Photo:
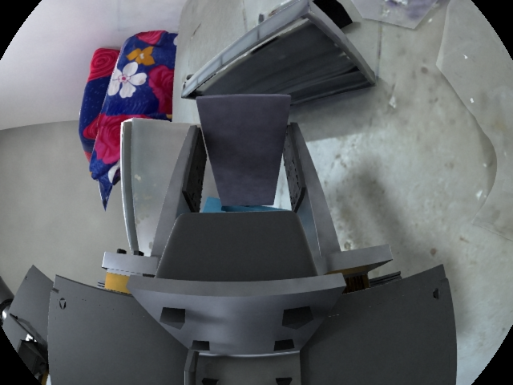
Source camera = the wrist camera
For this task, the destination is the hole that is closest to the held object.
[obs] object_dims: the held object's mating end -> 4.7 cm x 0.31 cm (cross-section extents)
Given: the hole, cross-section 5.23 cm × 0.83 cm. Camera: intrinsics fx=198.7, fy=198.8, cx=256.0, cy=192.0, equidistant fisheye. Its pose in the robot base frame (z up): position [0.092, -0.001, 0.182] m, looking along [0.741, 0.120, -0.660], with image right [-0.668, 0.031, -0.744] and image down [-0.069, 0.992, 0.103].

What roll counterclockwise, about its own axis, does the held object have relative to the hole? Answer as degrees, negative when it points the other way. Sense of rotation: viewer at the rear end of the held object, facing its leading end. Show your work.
Across its leading end, its midline runs from (221, 205) to (273, 204)
Matched to the hole, that would run from (222, 200) to (273, 208)
So it's rolled about 12° counterclockwise
Answer: 12
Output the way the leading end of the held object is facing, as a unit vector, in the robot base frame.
[0.60, 0.64, -0.49]
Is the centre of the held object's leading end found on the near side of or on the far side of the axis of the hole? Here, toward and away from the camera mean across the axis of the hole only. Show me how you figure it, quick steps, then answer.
Leading end at (247, 204), hole at (249, 211)
Gap along the axis ≈ 3.1 mm
Pushed straight in, it lands at (247, 206)
Its miss has a component of 5.1 px to the far side
Scale that way ≈ 0.98 px/mm
Offset = 5.1 / 0.98 = 5.2 mm
Answer: far side
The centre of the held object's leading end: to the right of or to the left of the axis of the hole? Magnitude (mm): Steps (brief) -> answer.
Leading end at (247, 204), hole at (249, 211)
Gap along the axis ≈ 3.1 mm
Pushed straight in, it lands at (247, 206)
Its miss has a component of 1.9 px left
Scale that way ≈ 1.11 px/mm
Offset = 1.9 / 1.11 = 1.7 mm
Answer: left, 1.7 mm
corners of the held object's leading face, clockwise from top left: (221, 203), (273, 203), (273, 205), (221, 206)
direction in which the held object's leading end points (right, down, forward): [-0.02, 0.54, 0.84]
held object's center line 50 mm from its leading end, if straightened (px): (245, 169)
